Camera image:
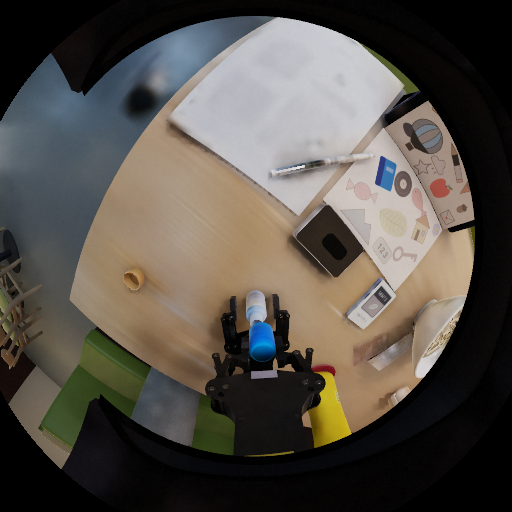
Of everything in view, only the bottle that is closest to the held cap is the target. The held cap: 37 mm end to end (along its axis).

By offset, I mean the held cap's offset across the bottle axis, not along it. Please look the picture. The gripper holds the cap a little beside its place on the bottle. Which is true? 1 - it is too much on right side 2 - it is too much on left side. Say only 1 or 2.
1
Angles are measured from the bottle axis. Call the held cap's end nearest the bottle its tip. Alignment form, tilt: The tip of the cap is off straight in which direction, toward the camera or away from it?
The tip is off straight by 8° away from the camera.
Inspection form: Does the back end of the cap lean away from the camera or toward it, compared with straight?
The back end leans 8° toward the camera.
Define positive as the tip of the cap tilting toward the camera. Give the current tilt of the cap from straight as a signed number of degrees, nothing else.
-8
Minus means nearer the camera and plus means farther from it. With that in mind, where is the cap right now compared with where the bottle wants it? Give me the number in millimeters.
-4 mm
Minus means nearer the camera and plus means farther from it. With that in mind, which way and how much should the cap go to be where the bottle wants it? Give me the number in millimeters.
+4 mm
